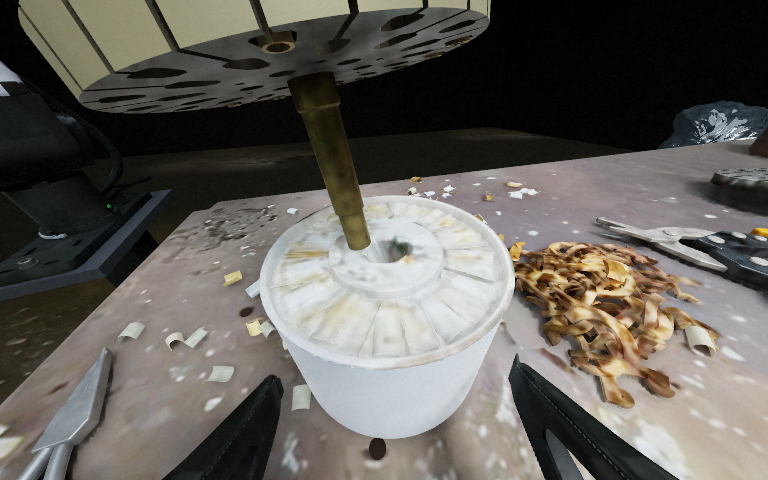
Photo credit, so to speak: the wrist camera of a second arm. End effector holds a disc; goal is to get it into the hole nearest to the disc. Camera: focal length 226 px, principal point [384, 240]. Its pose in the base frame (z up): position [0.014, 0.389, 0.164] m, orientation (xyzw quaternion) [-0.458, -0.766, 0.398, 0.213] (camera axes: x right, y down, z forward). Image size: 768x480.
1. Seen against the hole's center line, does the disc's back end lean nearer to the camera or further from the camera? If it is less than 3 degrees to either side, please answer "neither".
Further

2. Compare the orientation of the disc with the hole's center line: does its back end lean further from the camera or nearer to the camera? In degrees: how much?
5 degrees further

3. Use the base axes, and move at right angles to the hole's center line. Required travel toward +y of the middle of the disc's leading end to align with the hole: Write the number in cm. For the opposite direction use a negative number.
1.25

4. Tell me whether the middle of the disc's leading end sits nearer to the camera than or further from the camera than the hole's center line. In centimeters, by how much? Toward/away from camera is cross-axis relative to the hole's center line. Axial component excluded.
0.14 cm further

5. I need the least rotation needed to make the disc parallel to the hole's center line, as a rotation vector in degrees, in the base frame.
[-10, -1, 0]

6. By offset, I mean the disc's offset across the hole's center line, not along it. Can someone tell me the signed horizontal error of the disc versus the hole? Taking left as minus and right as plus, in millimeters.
-14.2 mm

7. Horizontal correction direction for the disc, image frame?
right

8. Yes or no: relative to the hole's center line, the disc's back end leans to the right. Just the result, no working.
No

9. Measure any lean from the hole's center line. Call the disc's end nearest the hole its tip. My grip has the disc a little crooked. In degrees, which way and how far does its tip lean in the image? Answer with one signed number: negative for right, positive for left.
-8°

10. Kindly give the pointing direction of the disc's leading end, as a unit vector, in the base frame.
[-0.01, 0.17, -0.99]
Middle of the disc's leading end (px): [359, 244]
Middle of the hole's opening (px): [385, 247]
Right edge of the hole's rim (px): [407, 245]
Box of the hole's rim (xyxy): [363, 235, 407, 262]
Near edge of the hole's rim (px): [387, 262]
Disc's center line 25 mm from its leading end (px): [347, 203]
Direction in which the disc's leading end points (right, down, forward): [0.19, 0.83, 0.52]
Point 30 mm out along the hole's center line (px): [383, 200]
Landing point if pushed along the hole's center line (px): [360, 248]
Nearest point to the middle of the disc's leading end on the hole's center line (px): [385, 243]
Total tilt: 10 degrees
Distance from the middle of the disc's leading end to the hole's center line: 1.43 cm
